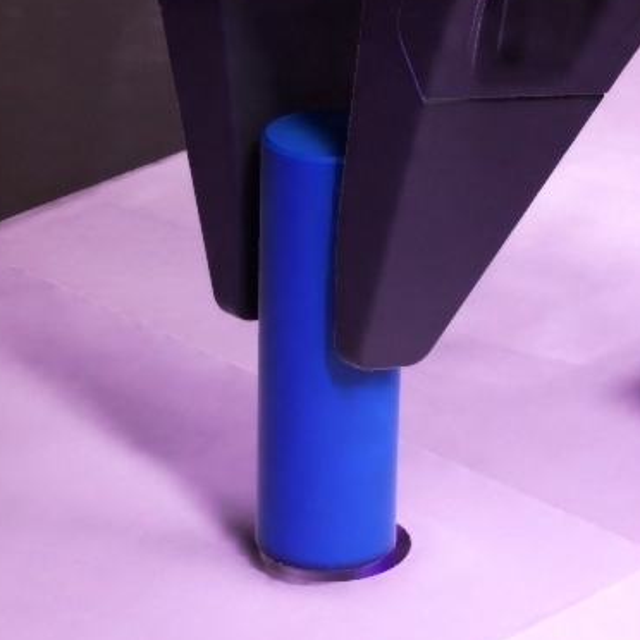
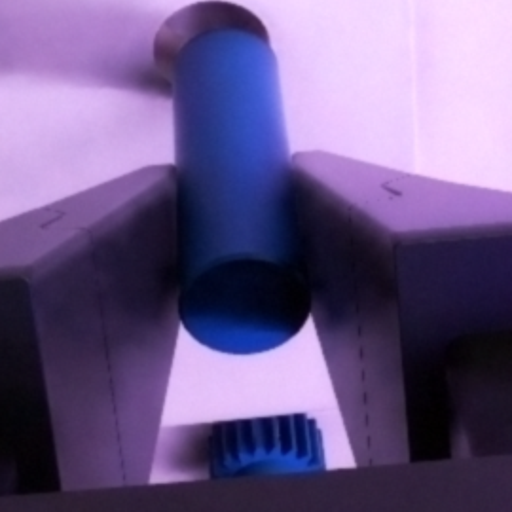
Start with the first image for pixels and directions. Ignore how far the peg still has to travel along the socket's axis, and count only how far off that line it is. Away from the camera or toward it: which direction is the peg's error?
Toward the camera.
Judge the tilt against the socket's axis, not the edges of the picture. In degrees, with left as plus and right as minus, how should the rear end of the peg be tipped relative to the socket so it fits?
+3°
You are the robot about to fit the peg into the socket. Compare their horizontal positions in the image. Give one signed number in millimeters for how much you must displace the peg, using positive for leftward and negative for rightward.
-1.0 mm
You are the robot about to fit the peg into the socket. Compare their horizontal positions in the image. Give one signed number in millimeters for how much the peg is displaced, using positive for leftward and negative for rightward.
+1.0 mm
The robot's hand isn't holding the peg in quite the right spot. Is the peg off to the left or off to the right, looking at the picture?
It's off to the left.
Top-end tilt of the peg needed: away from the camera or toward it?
The top end needs tilting 2° toward the camera.
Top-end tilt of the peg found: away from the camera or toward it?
The top end is tilted 2° away from the camera.
